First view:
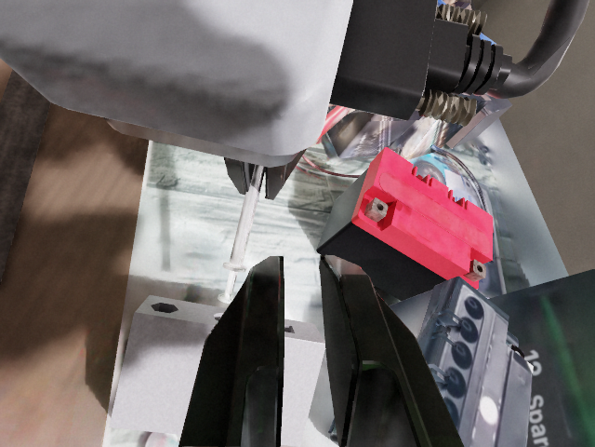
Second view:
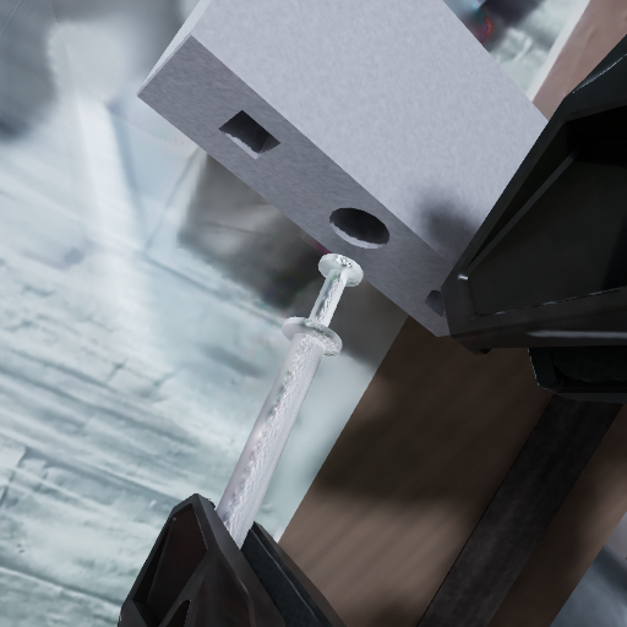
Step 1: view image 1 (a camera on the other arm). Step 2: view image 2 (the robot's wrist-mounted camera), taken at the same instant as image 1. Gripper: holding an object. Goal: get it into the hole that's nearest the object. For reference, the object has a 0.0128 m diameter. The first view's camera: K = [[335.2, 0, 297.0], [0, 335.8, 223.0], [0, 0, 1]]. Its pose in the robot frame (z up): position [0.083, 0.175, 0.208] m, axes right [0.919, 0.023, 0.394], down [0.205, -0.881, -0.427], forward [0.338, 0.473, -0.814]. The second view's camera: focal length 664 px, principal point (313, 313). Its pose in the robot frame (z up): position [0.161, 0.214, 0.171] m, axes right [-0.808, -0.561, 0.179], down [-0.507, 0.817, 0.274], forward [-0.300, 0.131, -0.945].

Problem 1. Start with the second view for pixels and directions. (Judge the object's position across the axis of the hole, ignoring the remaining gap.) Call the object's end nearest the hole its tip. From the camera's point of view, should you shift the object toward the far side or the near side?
The near side
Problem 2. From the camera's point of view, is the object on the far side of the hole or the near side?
The far side
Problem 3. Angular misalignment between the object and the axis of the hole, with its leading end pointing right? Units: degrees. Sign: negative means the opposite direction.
0
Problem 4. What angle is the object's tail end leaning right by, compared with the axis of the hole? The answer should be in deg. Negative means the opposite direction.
0
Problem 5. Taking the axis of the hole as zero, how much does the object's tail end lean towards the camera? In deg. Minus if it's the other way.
1
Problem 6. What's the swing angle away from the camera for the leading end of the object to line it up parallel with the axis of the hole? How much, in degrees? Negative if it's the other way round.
-1
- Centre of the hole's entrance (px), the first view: (226, 318)
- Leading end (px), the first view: (227, 299)
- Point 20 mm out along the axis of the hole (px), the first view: (235, 281)
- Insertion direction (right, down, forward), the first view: [-0.24, 0.97, 0.06]
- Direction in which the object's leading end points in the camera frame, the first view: [-0.24, 0.97, 0.07]
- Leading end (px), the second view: (341, 267)
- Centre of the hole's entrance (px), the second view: (359, 228)
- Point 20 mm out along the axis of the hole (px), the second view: (326, 304)
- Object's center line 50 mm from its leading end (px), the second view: (249, 482)
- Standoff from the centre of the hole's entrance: 8.4 mm
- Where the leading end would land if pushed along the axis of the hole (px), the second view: (355, 237)
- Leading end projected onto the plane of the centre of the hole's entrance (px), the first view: (223, 315)
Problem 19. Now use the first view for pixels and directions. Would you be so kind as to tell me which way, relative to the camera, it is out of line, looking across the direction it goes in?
Away from the camera
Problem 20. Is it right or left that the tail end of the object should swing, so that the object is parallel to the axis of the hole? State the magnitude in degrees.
0 degrees
